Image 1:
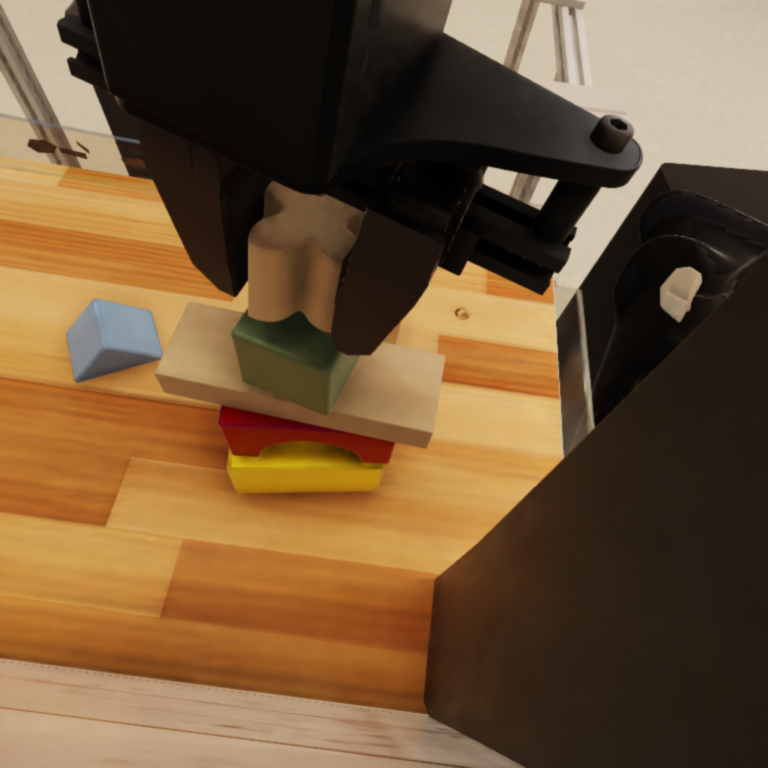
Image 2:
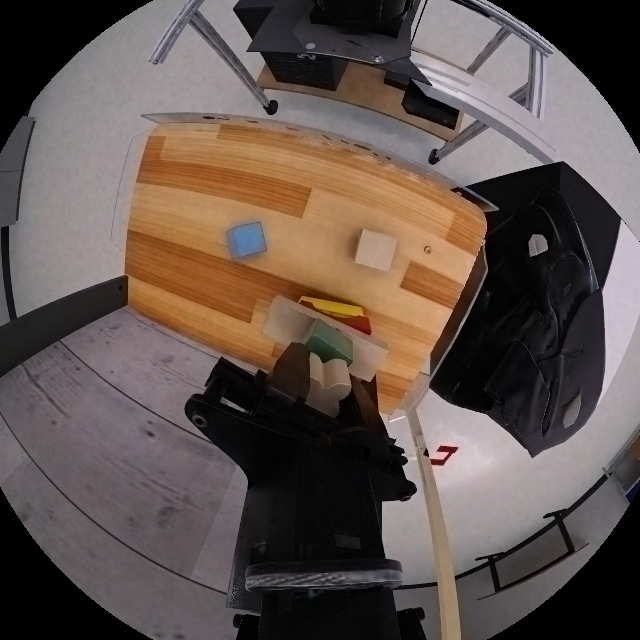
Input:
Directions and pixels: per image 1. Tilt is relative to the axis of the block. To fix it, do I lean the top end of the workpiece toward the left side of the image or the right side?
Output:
Left side
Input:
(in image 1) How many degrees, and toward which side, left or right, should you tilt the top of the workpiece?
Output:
7 degrees, left
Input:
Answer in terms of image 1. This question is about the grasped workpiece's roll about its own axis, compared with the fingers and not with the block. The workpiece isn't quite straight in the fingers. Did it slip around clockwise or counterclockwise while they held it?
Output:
It slipped around counterclockwise, 18 degrees.
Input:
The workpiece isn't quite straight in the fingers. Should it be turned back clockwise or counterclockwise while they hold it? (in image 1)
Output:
It should be turned back clockwise, 18 degrees.
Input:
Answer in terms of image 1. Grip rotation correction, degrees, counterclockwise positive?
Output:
-18°
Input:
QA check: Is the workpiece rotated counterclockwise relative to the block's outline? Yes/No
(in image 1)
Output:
Yes
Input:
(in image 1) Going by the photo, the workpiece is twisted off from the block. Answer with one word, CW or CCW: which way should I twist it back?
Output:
CW
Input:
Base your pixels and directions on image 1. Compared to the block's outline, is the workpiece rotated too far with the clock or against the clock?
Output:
against
